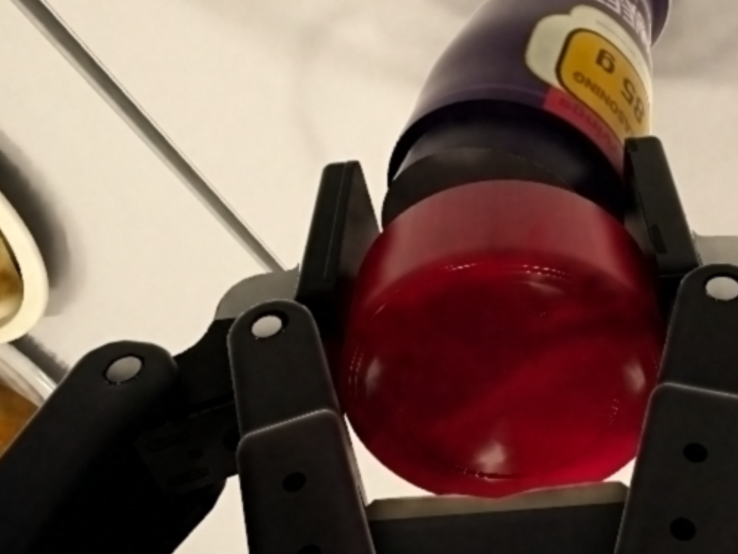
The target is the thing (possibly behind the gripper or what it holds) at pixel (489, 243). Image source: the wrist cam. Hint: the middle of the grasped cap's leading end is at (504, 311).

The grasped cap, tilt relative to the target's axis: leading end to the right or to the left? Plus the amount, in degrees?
Left, 11 degrees
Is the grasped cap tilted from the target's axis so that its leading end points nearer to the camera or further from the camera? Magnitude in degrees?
Further, 13 degrees
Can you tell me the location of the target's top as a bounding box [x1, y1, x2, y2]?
[381, 149, 603, 322]
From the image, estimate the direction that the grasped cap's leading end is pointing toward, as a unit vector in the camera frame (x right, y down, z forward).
[-0.01, -0.50, 0.86]
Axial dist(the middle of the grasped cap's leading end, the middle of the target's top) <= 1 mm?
No
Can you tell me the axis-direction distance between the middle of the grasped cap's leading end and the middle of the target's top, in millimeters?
15.6 mm
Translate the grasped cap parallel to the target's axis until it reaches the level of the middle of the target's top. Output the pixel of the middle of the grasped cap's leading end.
(523, 250)
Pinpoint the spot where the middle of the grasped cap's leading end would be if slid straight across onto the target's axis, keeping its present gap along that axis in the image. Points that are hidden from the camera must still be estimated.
(467, 302)
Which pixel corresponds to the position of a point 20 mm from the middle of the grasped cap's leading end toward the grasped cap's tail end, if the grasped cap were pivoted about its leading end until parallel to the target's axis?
(474, 404)
